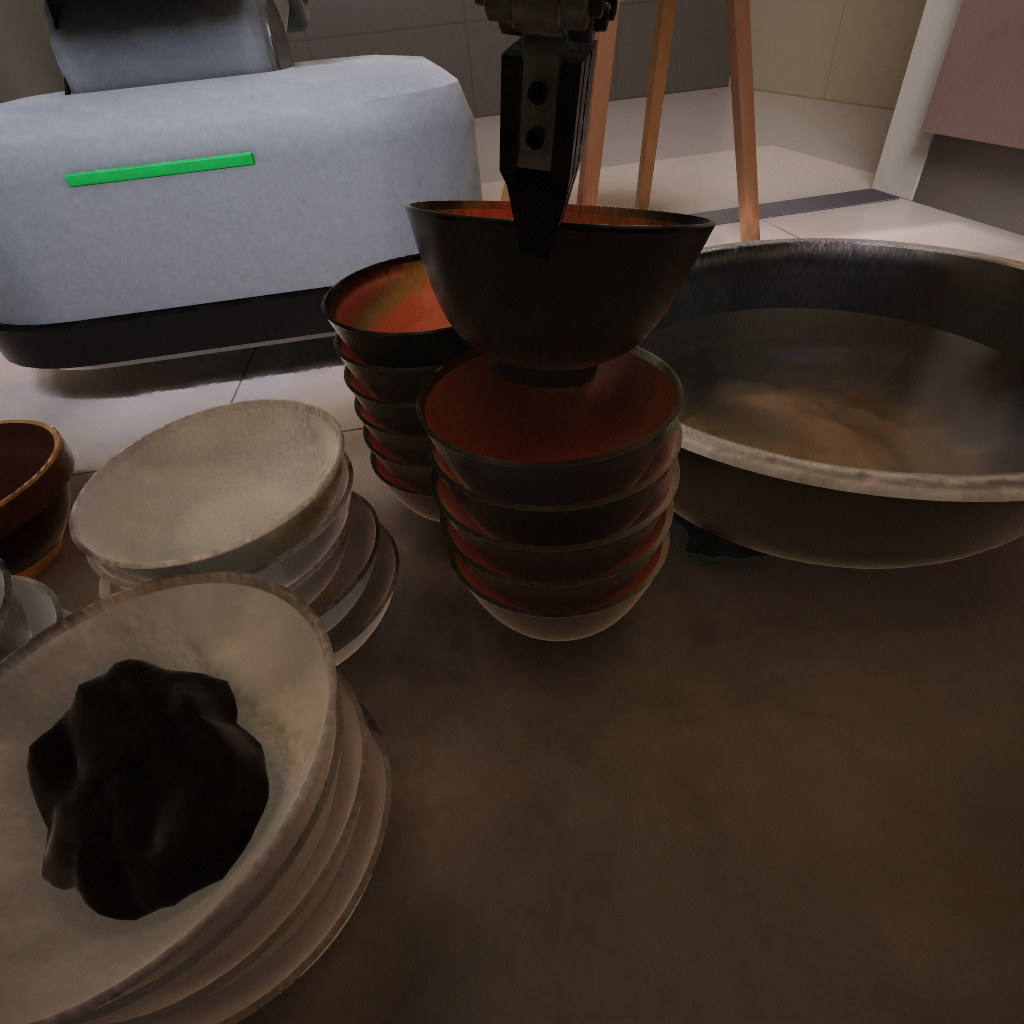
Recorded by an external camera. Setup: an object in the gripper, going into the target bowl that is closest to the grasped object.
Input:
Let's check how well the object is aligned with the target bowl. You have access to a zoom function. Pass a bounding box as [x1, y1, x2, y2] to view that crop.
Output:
[230, 140, 730, 640]
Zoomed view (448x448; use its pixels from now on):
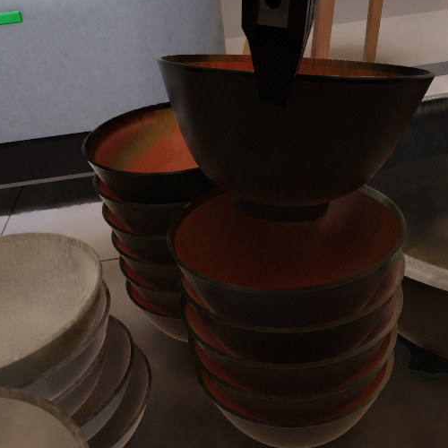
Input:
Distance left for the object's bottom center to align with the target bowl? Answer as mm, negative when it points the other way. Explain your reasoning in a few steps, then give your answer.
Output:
Bottom at (279, 205), target bowl at (284, 222)
Gap along the axis ≈ 7.5 mm
Pushed straight in, it lands at (280, 218)
Its miss has a component of 3.6 px left
Scale that way ≈ 1.9 px/mm
Offset = 3.6 / 1.9 = 1.9 mm
Final answer: -1.9
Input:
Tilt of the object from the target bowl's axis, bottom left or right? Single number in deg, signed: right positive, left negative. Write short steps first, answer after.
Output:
Bottom at (279, 205)
50 mm back along its center line: (289, 101)
If it were straight, that would be at (274, 104)
The difference has a component of 15.6 px right
At about 2.17 px/mm, that's 15.6 / 2.17 = 7.2 mm
Its upper end leans asin(7.2 / 50) = 8° that way, so its bottom points left
Final answer: -8
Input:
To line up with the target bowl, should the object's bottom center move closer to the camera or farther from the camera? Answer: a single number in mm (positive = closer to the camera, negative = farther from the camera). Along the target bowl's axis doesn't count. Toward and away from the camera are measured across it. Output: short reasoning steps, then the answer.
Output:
Bottom at (279, 205), target bowl at (284, 222)
Gap along the axis ≈ 7.5 mm
Pushed straight in, it lands at (280, 218)
Its miss has a component of 4.9 px farther from the camera
Scale that way ≈ 0.93 px/mm
Offset = 4.9 / 0.93 = 5.3 mm
Final answer: 5.3
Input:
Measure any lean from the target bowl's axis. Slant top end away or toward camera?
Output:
toward
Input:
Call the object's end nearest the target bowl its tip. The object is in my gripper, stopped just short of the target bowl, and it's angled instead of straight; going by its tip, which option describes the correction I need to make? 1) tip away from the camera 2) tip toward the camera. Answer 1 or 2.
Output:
1
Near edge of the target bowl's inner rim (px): (288, 289)
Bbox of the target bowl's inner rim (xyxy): [173, 174, 401, 289]
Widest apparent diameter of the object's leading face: 96 px
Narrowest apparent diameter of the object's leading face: 32 px
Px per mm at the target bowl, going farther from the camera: 0.9
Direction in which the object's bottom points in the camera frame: [-0.06, 0.84, 0.54]
